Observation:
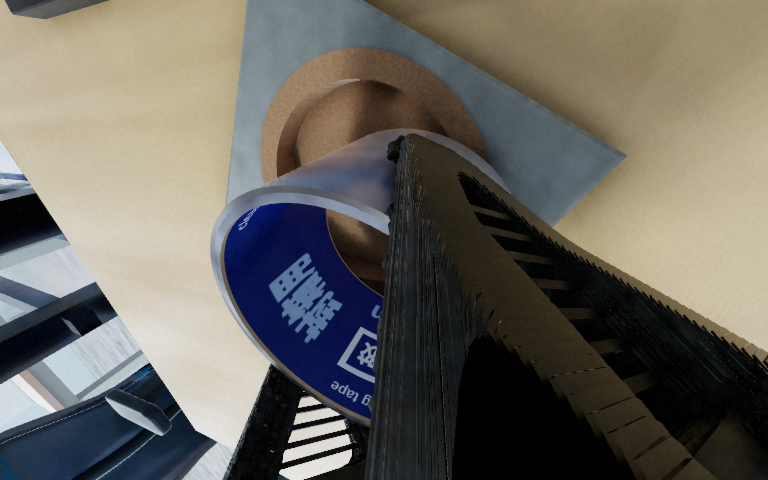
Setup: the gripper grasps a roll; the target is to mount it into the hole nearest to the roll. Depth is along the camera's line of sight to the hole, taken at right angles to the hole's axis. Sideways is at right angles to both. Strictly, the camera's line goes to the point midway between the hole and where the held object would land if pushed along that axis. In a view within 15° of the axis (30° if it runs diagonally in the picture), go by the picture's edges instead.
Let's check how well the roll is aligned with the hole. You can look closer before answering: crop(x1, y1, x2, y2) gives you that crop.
crop(240, 0, 710, 470)
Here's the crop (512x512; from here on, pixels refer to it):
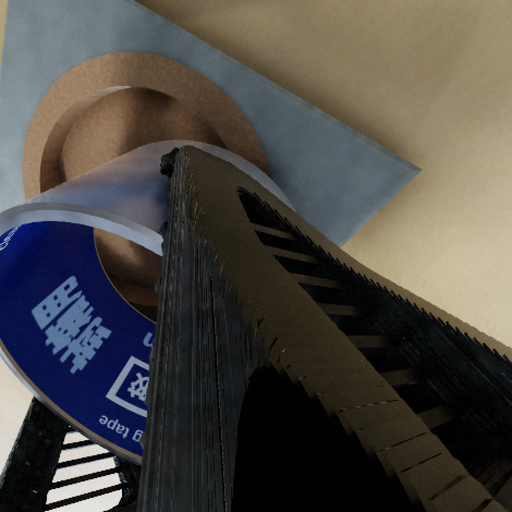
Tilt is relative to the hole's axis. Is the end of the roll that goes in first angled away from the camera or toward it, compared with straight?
toward
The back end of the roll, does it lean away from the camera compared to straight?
Yes
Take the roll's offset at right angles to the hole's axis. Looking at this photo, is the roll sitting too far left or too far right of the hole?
It's sitting too far right.
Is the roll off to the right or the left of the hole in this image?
The right
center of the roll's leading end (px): (182,259)
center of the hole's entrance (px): (131,213)
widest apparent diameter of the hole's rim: 230 px
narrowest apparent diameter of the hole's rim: 193 px
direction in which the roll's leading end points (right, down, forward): [0.40, -0.50, 0.76]
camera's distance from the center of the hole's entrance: 11.8 cm
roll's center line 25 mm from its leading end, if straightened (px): (157,296)
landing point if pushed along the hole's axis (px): (185,254)
